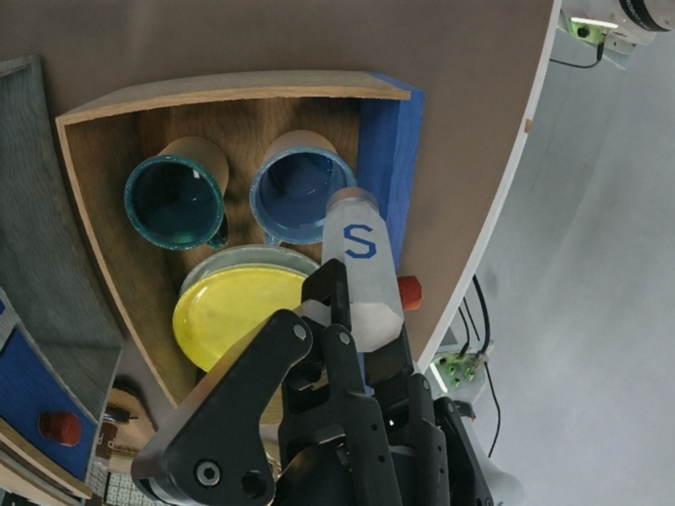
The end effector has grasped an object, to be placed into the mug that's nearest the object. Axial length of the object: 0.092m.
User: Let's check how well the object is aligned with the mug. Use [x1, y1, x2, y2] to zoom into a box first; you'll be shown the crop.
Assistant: [180, 90, 560, 470]
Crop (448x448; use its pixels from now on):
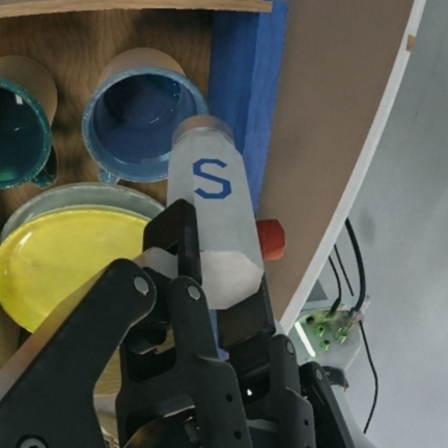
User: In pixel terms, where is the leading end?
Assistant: (202, 139)
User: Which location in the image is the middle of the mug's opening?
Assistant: (146, 129)
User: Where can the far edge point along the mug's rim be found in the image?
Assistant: (160, 176)
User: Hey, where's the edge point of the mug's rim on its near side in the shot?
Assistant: (131, 75)
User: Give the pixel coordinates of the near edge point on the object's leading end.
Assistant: (197, 114)
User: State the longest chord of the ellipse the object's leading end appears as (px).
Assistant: 59
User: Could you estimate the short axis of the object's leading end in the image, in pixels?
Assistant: 50
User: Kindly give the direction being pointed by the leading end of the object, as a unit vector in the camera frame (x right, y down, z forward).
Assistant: [-0.01, -0.64, 0.76]
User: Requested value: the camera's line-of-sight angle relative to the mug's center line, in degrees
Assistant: 26.5
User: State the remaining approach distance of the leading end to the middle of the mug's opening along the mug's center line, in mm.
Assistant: 31 mm
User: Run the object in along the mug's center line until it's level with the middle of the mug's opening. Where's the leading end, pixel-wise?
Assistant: (193, 114)
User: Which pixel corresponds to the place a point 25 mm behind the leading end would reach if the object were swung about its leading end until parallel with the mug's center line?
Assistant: (211, 164)
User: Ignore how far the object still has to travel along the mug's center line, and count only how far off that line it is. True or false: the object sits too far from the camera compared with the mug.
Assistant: False
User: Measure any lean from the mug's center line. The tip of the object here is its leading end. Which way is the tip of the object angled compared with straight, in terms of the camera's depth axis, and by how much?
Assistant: Toward the camera, 3.0°
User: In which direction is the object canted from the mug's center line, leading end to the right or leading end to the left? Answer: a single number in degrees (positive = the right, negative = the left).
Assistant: 8.2
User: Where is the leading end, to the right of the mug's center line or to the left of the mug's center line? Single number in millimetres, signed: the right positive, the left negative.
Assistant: 29
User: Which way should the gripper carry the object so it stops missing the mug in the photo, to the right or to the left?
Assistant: It should carry it to the left.
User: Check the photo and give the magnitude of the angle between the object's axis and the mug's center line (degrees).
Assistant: 8.7
